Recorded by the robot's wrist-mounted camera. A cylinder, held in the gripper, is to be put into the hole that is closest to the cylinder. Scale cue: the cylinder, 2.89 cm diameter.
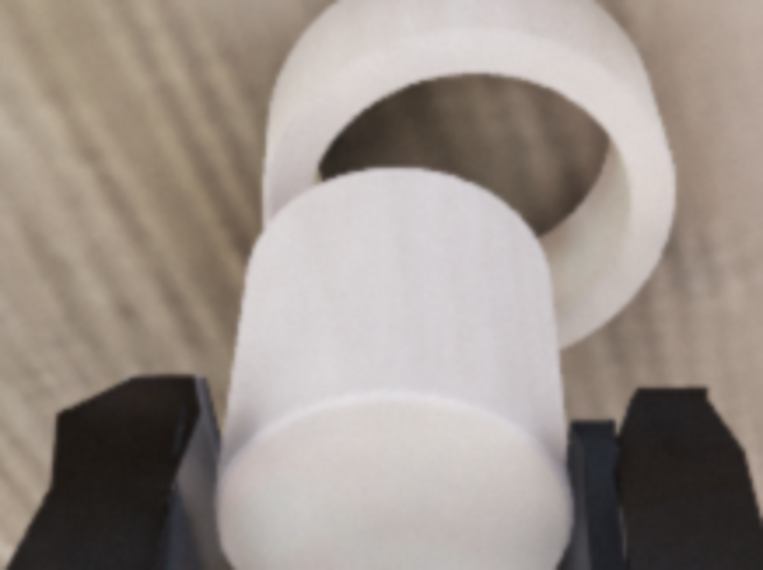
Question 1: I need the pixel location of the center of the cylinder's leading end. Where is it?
[399, 293]

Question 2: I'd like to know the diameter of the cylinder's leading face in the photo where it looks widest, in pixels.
303 px

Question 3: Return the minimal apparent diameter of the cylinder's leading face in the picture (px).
238 px

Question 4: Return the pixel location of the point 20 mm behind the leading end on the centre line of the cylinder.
[396, 440]

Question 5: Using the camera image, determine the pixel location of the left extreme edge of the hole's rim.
[308, 229]

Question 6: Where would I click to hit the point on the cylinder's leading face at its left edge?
[248, 300]

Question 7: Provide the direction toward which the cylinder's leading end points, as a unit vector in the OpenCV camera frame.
[-0.03, -0.67, 0.74]

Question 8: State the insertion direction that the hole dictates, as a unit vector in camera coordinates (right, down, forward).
[-0.07, -0.67, 0.74]

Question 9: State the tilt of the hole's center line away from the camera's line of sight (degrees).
35.5°

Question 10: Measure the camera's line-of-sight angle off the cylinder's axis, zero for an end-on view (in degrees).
38.5°

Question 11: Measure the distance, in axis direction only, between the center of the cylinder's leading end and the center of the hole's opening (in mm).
8.7 mm

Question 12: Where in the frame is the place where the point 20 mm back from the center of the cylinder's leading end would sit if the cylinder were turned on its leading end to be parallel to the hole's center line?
[404, 439]

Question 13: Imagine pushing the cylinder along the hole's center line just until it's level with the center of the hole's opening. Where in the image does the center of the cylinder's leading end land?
[397, 239]

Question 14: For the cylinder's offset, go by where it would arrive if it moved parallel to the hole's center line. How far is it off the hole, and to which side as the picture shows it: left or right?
7.4 mm to the left

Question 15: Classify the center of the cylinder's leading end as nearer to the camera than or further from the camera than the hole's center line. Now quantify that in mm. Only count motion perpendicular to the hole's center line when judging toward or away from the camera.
Further, 2.0 mm

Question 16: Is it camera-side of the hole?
No.

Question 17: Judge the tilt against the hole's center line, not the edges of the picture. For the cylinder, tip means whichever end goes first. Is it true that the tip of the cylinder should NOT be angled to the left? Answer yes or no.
no

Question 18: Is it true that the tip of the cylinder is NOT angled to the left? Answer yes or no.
yes
